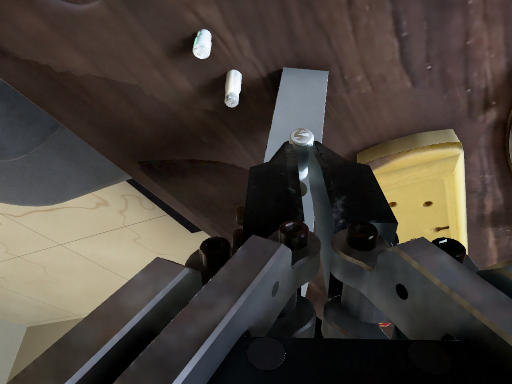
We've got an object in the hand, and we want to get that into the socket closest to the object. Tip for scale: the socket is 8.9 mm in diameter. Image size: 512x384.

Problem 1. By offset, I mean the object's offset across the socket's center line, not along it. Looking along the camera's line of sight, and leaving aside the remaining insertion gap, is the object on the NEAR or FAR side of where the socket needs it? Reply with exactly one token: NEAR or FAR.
NEAR
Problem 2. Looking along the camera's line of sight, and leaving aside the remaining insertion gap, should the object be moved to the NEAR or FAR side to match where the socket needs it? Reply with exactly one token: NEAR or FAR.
FAR
